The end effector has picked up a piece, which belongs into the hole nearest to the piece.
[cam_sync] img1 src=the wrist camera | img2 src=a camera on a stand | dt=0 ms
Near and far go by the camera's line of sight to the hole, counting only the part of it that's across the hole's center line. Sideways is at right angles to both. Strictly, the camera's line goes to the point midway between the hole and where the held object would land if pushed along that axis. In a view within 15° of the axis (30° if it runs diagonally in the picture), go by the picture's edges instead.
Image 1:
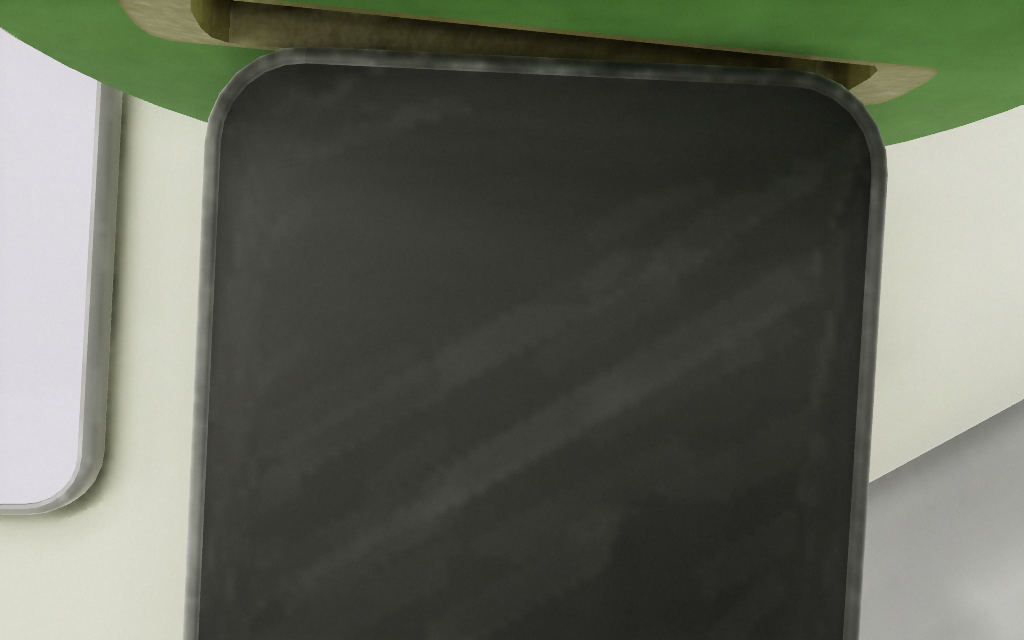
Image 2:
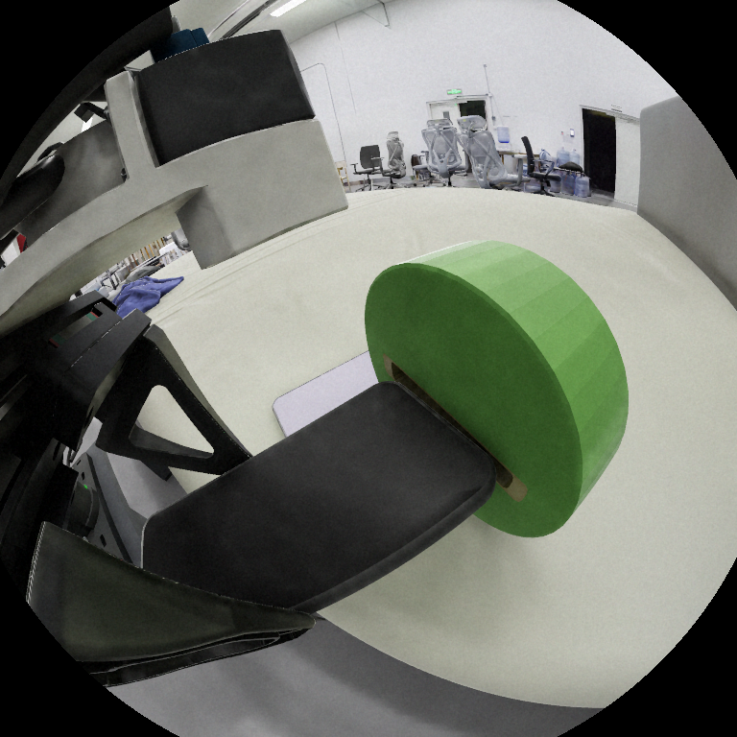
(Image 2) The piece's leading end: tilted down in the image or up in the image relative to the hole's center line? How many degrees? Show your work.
Leading end at (441, 420)
50 mm back along its center line: (336, 490)
If it were straight, that would be at (333, 486)
The difference has a component of 4.4 px down in the image
At about 2.65 px/mm, that's 4.4 / 2.65 = 1.7 mm
Its back end leans asin(1.7 / 50) = 2° that way, so its leading end points up in the image
Answer: Up, 2 degrees
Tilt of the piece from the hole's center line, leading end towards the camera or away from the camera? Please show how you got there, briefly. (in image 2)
If it were straight, the piece would be seen about 66° from end-on
It's seen about 70° from end-on
Its back end leans 70 - 66 = 4° away from the camera, so its leading end points towards the camera
Answer: Towards
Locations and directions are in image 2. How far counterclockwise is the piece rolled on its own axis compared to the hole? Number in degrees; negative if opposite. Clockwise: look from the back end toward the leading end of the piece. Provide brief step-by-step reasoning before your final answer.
Across its leading end, its midline runs from (399, 385) to (497, 467)
Matched to the hole, that would run from (397, 377) to (496, 474)
So it's rolled about 9° counterclockwise
Answer: 9
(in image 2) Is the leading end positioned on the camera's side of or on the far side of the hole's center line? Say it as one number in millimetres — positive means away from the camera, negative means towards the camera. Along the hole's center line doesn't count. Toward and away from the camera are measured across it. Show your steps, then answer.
Image 2: leading end at (441, 420), hole at (443, 418)
Image 1: leading end at (548, 64), hole at (547, 54)
Let g be the gap along the axis, d the offset away from image 2's camera, and s the offset downward in image 2
s ≈ 0.1 mm
In image 2 it looks 1.0 mm out along the axis: 0.91 g + 0.41 d = 1.0
In image 1 it looks 0.2 mm across the axis (right is positive): -0.62 d + 0.78 s = 0.2
Solving: g = 1.2 mm, d = -0.2 mm
Answer: -0.2
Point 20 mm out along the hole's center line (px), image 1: (539, 227)
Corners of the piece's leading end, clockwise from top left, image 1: (257, 36), (845, 63), (812, 89), (285, 64)
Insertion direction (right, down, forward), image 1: [0.04, -1.00, 0.05]
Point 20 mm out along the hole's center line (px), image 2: (403, 444)
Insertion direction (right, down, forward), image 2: [0.85, -0.44, 0.28]
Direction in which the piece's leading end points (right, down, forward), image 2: [0.84, -0.49, 0.23]
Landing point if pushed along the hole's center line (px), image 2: (443, 418)
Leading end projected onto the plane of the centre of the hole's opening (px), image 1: (548, 53)
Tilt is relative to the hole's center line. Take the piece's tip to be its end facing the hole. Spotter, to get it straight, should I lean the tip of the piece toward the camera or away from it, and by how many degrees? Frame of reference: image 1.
Away from the camera, 4°
